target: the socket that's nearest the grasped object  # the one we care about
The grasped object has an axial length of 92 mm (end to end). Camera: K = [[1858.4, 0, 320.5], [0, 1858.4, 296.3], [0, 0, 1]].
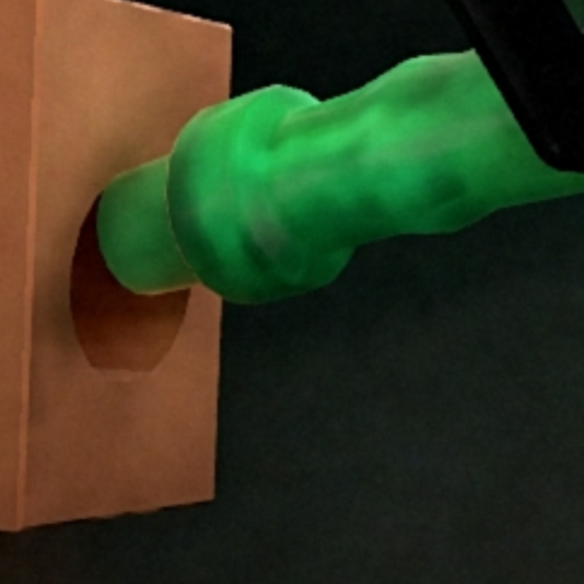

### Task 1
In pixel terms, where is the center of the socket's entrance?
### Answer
x=134, y=276

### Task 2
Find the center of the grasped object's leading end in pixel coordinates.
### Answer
x=136, y=234

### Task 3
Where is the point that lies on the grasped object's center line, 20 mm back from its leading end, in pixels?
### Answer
x=295, y=183

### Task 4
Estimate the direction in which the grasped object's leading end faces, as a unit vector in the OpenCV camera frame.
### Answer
[-0.76, 0.20, 0.62]

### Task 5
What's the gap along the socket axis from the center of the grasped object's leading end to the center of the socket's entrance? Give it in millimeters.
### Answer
1.5 mm

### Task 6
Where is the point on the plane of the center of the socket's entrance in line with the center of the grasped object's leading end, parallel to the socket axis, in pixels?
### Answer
x=123, y=233

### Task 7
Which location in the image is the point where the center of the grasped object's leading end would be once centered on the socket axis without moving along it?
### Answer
x=146, y=276

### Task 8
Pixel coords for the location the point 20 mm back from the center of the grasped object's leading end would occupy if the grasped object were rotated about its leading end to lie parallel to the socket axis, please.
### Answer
x=318, y=239

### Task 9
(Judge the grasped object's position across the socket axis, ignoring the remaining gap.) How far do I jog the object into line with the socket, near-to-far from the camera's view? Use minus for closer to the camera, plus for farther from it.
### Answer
+1.9 mm

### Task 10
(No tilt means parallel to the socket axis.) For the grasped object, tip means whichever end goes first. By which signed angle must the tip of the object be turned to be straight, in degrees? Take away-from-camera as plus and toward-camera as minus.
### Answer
-8.2°

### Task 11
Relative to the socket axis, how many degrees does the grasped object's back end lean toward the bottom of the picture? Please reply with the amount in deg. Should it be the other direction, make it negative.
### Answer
-13.9

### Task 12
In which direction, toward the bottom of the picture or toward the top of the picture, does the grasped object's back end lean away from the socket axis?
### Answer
up
